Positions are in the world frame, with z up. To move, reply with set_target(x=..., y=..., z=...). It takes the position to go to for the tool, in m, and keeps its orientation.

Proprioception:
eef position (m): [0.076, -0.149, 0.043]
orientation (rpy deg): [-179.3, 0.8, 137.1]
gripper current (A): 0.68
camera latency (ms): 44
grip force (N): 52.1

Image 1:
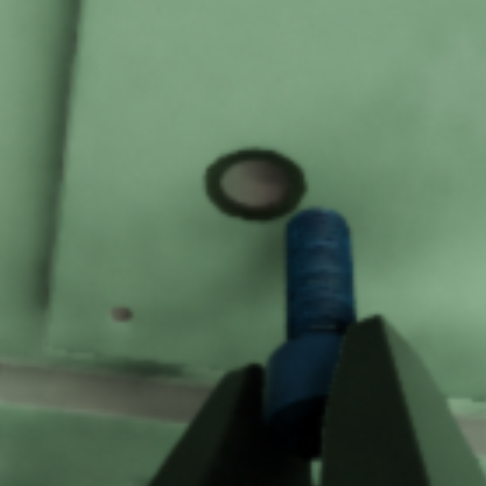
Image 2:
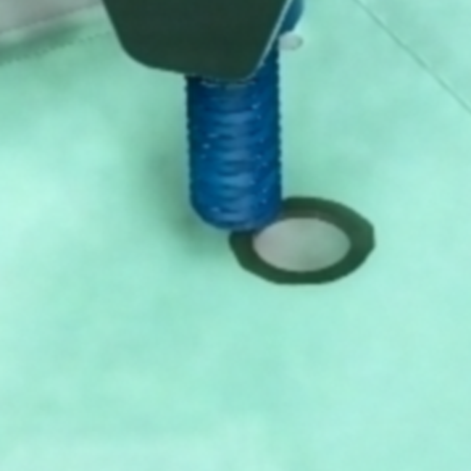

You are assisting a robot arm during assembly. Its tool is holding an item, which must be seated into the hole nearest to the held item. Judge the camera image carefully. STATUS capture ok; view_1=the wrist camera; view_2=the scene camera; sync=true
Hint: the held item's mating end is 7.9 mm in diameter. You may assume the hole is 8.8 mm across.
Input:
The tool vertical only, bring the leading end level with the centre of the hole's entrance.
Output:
set_target(x=0.076, y=-0.149, z=0.035)
